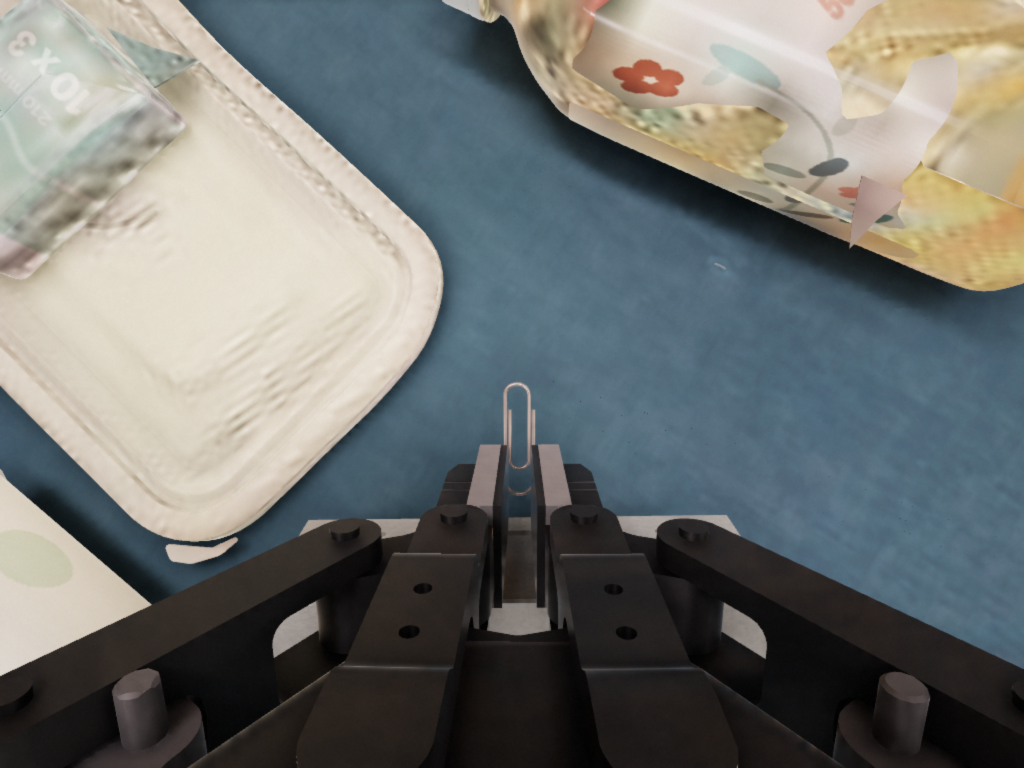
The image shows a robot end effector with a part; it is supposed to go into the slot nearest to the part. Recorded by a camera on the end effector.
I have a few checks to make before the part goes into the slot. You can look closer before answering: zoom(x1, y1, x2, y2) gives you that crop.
zoom(420, 350, 650, 580)
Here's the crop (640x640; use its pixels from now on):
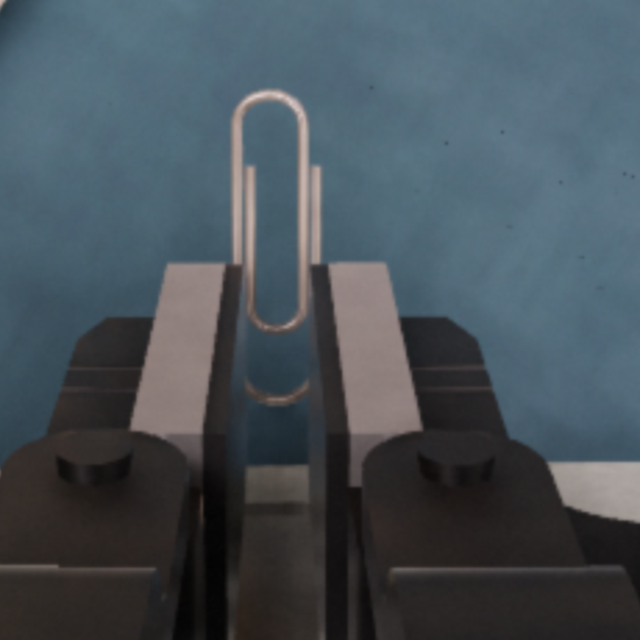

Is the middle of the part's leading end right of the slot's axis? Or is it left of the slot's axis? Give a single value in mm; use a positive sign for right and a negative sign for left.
+1.7

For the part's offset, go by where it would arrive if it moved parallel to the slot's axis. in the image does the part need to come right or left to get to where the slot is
left

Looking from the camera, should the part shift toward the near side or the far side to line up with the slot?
Near side

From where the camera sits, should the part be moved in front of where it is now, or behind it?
in front

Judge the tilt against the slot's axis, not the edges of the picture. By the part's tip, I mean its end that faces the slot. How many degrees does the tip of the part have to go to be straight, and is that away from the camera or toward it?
8°, away from the camera

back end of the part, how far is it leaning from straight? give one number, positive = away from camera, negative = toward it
+8°
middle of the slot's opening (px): [259, 509]
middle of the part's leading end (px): [277, 405]
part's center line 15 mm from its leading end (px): [276, 241]
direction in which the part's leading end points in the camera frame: [0.01, 0.99, 0.14]
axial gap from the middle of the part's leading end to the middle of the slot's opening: 9.5 mm
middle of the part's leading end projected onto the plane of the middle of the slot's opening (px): [278, 500]
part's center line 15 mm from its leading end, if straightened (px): [275, 248]
